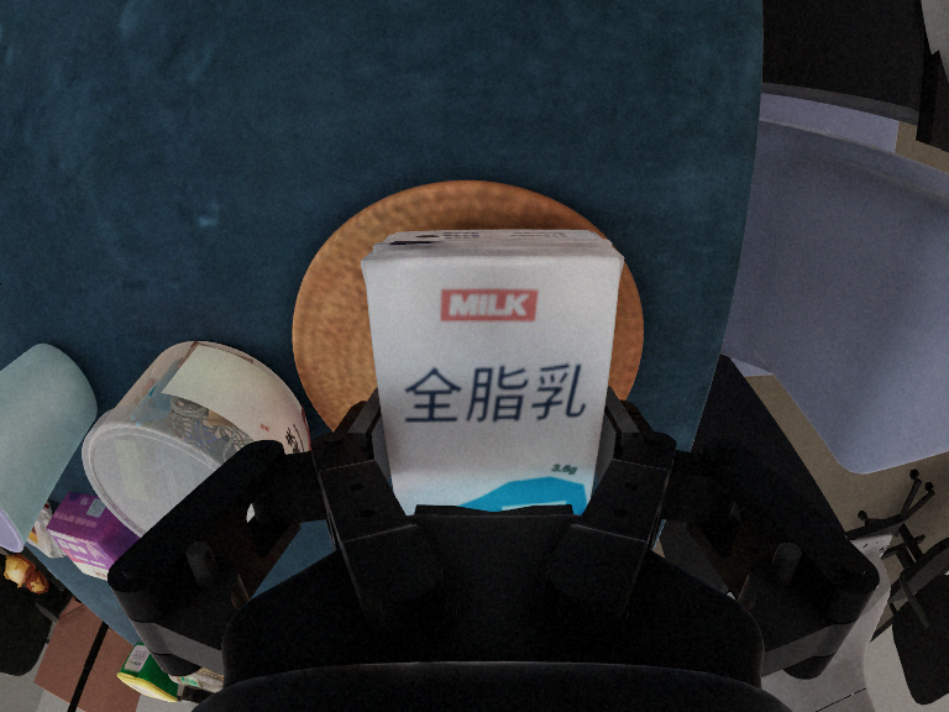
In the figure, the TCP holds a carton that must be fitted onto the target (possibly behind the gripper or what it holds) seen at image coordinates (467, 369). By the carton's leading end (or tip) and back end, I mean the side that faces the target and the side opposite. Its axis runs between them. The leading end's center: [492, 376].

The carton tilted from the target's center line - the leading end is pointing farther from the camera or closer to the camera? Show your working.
If it were straight, the carton would be seen about 36° from end-on
It's seen about 28° from end-on
Its back end leans 36 - 28 = 8° closer to the camera, so its leading end points farther from the camera
Answer: Farther

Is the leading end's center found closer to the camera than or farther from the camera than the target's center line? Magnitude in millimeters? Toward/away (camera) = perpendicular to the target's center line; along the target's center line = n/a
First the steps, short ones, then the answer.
Leading end at [492, 376], target at [467, 369]
Gap along the axis ≈ 25.1 mm
Pushed straight on, it lands at [490, 340]
Its miss has a component of 28.3 px closer to the camera
Scale that way ≈ 2.03 px/mm
Offset = 28.3 / 2.03 = 13.9 mm
Answer: Closer, 13.9 mm

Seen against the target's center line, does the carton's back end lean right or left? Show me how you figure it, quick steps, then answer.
Leading end at [492, 376]
30 mm back along its center line: [492, 423]
If it were straight, that would be at [496, 433]
The difference has a component of 3.3 px left
At about 3.26 px/mm, that's 3.3 / 3.26 = 1.0 mm
Its back end leans asin(1.0 / 30) = 2° that way, so its leading end points right
Answer: Left

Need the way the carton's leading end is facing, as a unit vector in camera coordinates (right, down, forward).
[0.03, -0.44, 0.90]
